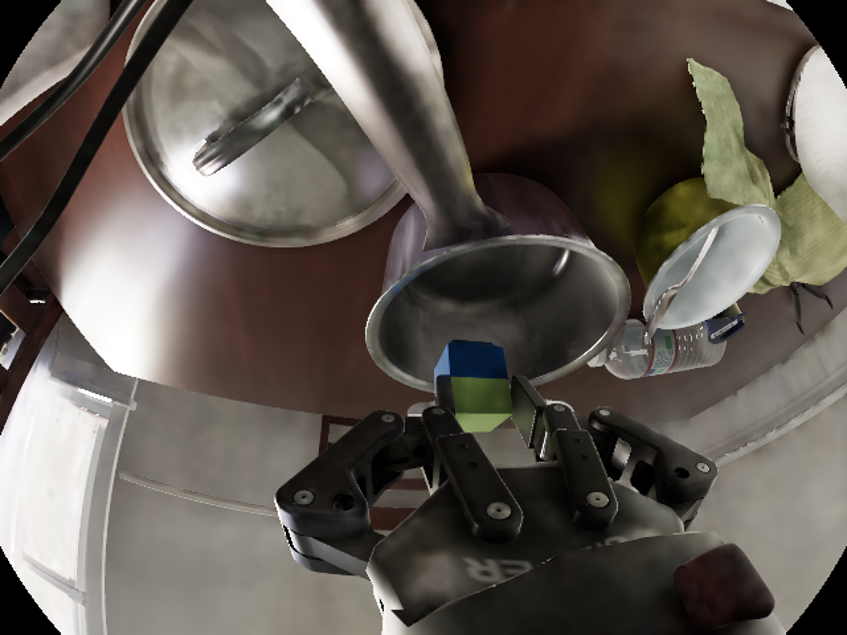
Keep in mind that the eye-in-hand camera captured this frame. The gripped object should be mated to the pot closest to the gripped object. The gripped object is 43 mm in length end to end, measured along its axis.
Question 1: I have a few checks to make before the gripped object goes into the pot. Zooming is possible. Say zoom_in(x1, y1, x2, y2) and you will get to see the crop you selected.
zoom_in(240, 30, 720, 510)
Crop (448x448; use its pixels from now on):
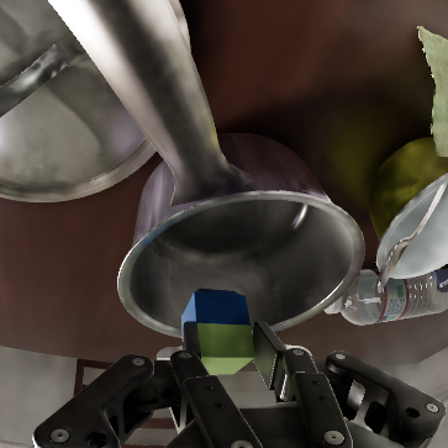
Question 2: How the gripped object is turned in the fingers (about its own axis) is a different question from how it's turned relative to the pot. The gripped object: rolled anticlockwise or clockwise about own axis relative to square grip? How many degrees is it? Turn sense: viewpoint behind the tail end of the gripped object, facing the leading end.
10° clockwise
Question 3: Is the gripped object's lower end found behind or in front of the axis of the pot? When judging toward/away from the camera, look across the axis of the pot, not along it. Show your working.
Leading end at (211, 300), pot at (245, 287)
Gap along the axis ≈ 2.3 mm
Pushed straight in, it lands at (211, 297)
Its miss has a component of 3.7 px away from the viewer
Scale that way ≈ 0.82 px/mm
Offset = 3.7 / 0.82 = 4.5 mm
Answer: Behind
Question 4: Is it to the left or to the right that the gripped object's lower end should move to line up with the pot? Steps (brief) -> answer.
Leading end at (211, 300), pot at (245, 287)
Gap along the axis ≈ 2.3 mm
Pushed straight in, it lands at (211, 297)
Its miss has a component of 35.4 px to the left
Scale that way ≈ 1.61 px/mm
Offset = 35.4 / 1.61 = 22.0 mm
Answer: Right
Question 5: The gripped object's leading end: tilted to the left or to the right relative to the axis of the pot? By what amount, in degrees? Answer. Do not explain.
1° right
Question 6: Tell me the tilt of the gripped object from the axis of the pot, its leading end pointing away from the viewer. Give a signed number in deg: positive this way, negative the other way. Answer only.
-1
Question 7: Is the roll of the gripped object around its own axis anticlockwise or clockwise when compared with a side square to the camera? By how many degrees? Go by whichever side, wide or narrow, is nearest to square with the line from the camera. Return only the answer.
21° clockwise
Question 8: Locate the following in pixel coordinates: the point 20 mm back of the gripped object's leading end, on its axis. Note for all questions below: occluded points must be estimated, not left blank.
(214, 329)
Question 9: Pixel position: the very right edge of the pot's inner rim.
(351, 268)
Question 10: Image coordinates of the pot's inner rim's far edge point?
(247, 332)
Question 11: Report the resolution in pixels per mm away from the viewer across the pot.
0.8
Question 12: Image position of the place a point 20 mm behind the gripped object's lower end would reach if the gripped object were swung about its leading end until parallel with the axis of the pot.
(214, 329)
